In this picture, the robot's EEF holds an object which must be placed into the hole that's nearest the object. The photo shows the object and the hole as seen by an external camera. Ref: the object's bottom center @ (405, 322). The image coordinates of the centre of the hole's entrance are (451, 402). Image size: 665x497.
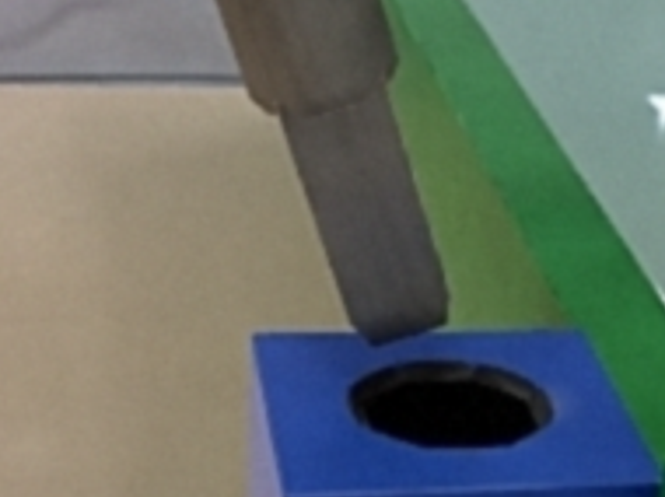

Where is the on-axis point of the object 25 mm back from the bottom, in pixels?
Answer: (309, 30)
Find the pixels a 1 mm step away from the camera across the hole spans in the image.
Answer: 5.6
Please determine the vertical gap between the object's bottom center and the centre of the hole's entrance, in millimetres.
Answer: 4.2 mm
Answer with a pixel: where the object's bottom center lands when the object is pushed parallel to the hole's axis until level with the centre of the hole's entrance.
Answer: (402, 369)
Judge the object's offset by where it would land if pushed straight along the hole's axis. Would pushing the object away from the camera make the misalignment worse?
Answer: Yes
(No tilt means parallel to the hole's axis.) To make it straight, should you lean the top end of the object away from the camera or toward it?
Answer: away
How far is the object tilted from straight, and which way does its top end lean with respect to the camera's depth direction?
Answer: 4 degrees, top end toward the camera
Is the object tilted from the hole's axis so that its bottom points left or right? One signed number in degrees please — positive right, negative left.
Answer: 18
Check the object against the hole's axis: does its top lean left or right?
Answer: left
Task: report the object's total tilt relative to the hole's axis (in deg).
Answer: 19 degrees
